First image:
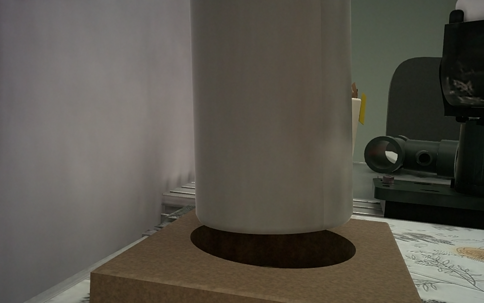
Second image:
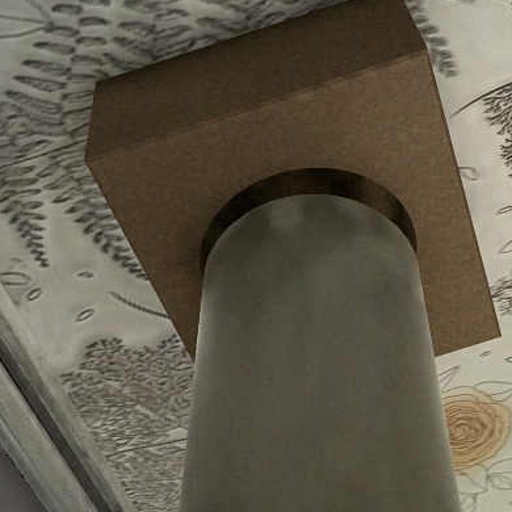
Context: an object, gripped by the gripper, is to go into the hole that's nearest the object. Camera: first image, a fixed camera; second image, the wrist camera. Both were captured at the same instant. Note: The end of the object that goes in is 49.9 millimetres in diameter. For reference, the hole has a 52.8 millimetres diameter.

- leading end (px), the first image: (273, 216)
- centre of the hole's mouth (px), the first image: (272, 239)
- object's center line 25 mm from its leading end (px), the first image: (271, 138)
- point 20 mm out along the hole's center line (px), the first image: (276, 178)
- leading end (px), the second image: (312, 278)
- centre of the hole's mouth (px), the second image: (309, 260)
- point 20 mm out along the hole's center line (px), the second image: (319, 314)
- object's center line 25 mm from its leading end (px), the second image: (314, 353)
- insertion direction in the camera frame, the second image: [-0.15, -0.56, 0.82]
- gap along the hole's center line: 7.5 mm
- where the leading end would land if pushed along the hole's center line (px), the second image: (308, 258)
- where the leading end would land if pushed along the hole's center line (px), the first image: (272, 238)
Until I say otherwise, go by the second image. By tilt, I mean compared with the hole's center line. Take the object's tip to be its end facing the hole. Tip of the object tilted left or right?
Right
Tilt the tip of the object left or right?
Left
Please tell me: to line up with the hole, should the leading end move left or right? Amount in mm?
0.2 mm right
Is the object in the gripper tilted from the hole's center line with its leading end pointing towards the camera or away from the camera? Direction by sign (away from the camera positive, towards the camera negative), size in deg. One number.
0
